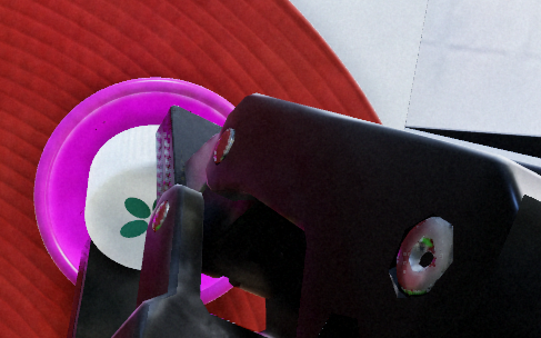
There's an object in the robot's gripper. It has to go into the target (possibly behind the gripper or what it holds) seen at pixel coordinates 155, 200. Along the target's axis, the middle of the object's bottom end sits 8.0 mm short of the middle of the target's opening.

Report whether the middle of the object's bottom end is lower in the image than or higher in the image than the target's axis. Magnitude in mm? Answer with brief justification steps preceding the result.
Leading end at (153, 179), target at (155, 200)
Gap along the axis ≈ 8.0 mm
Pushed straight in, it lands at (153, 174)
Its miss has a component of 25.5 px up in the image
Scale that way ≈ 4.05 px/mm
Offset = 25.5 / 4.05 = 6.3 mm
Final answer: Higher, 6.3 mm
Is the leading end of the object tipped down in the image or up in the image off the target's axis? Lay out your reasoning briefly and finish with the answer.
Leading end at (153, 179)
10 mm back along its center line: (153, 204)
If it were straight, that would be at (152, 186)
The difference has a component of 18.6 px down in the image
At about 4.5 px/mm, that's 18.6 / 4.5 = 4.1 mm
Its rear end leans asin(4.1 / 10) = 24° that way, so its leading end points up in the image
Final answer: Up
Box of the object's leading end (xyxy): [89, 123, 216, 230]
